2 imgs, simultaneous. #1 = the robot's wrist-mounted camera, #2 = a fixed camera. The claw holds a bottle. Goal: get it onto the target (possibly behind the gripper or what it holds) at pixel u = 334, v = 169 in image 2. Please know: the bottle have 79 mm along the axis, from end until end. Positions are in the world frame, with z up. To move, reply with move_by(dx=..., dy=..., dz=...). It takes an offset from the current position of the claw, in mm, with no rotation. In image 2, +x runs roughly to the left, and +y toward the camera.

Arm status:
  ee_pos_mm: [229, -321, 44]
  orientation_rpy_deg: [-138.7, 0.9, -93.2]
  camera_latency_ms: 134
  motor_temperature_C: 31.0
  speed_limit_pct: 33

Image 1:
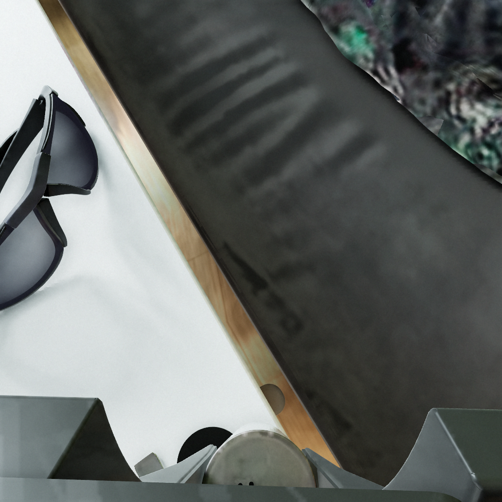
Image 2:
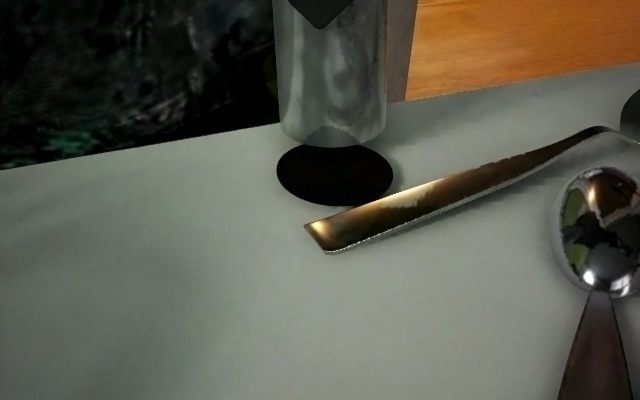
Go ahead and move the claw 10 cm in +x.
move_by(dx=100, dy=0, dz=0)

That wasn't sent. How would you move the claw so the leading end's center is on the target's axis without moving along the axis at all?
move_by(dx=-2, dy=22, dz=0)

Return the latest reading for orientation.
[-138.7, 0.9, -93.2]
